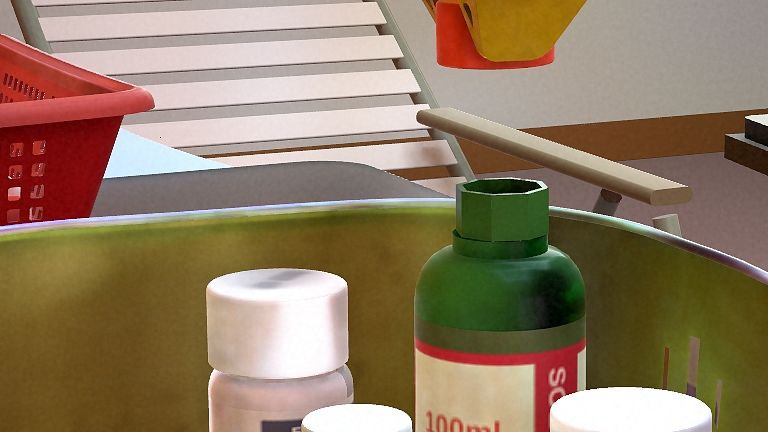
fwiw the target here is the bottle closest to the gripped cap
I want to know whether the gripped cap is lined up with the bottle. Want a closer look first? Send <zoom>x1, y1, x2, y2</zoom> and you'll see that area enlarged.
<zoom>390, 20, 620, 250</zoom>
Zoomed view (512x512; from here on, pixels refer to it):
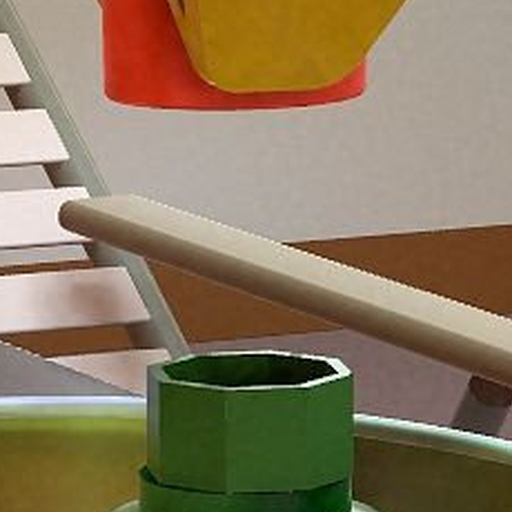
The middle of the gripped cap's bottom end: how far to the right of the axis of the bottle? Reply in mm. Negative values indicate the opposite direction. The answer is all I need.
-1.5
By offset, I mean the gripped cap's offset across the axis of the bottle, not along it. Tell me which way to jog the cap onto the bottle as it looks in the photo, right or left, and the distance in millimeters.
Right, 1.5 millimeters
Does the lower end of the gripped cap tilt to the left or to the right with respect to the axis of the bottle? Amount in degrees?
Right, 1°
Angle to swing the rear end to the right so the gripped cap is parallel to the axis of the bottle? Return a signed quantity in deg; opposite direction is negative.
1
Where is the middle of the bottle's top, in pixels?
(249, 369)
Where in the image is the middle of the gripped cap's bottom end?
(234, 94)
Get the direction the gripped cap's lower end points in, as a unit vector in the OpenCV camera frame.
[0.02, 0.98, 0.19]
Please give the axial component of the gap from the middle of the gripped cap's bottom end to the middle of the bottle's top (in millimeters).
29.2 mm
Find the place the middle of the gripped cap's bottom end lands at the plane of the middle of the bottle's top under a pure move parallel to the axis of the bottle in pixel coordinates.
(235, 369)
